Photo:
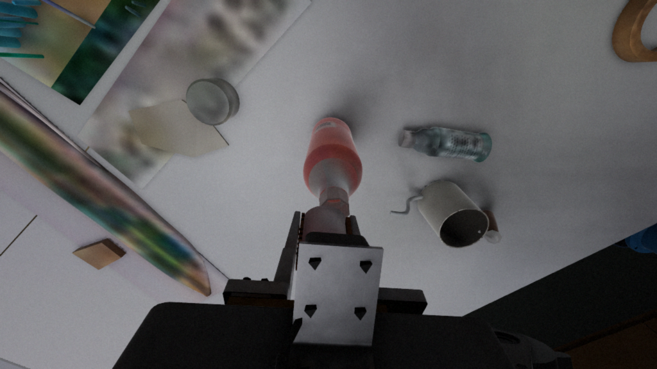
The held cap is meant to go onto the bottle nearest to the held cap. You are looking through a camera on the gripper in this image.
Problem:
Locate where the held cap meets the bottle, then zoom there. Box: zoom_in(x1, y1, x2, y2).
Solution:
zoom_in(280, 170, 380, 270)
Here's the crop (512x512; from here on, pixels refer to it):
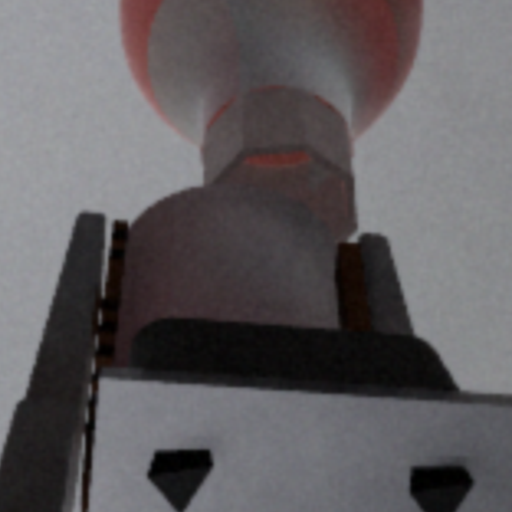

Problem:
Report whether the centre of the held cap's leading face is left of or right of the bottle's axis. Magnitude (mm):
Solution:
Left, 8 mm

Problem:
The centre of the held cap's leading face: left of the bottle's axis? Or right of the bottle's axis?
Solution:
Left

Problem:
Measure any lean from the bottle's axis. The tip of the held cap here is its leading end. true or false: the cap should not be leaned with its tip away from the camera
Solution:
false
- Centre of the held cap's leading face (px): [228, 270]
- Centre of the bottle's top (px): [280, 210]
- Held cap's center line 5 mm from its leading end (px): [228, 296]
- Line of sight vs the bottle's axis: 32.6°
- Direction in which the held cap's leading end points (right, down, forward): [-0.01, -0.56, 0.83]
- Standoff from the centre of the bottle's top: 15 mm
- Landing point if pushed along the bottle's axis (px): [228, 211]
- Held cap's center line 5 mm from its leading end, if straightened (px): [228, 292]
